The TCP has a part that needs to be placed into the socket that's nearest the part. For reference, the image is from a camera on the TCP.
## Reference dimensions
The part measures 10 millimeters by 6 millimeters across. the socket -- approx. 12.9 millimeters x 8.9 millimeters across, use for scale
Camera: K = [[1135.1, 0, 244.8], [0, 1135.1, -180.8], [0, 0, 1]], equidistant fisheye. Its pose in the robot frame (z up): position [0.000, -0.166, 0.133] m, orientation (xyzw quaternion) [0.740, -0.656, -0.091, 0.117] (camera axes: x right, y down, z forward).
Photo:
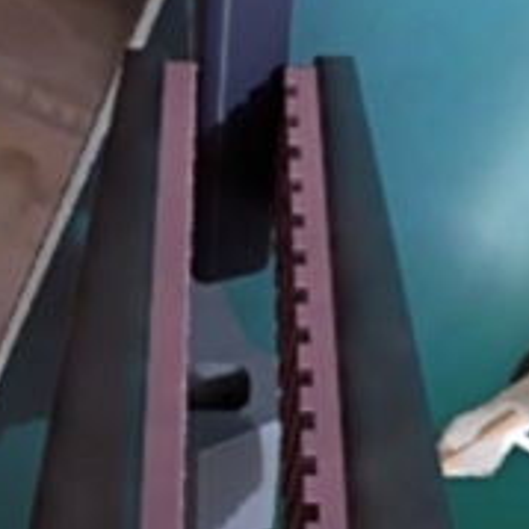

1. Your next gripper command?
Twist the part 22° clockwise, as seen from its tail end. Shift the part 2.8 mm left. Then push it straight in.

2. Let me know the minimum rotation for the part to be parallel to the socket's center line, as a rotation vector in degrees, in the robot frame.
[0, 2, 1]

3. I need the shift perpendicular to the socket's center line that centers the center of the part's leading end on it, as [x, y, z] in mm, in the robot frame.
[-0.2, 2.8, -0.2]

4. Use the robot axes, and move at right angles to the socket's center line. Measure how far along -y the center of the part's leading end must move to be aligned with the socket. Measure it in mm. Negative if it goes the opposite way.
-2.8

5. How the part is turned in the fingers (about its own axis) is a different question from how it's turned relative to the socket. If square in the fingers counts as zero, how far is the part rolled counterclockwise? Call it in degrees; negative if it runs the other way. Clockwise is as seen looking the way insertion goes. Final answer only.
21

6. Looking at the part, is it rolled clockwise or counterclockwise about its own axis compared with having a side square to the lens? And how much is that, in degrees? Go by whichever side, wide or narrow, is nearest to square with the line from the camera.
24° counterclockwise

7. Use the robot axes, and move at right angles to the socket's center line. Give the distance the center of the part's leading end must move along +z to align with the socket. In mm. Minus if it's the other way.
-0.2

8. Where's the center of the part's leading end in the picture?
[226, 270]

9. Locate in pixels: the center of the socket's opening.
[199, 386]

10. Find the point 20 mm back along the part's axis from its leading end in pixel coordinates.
[234, 132]

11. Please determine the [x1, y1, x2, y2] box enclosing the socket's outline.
[148, 362, 251, 411]

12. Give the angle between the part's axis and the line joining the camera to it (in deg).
49

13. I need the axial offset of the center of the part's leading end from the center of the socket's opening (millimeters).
20.1

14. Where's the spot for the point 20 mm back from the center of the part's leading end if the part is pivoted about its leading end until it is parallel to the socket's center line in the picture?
[230, 129]

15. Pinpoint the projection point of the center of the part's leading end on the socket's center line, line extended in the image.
[202, 269]

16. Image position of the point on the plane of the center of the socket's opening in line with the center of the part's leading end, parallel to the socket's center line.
[222, 387]
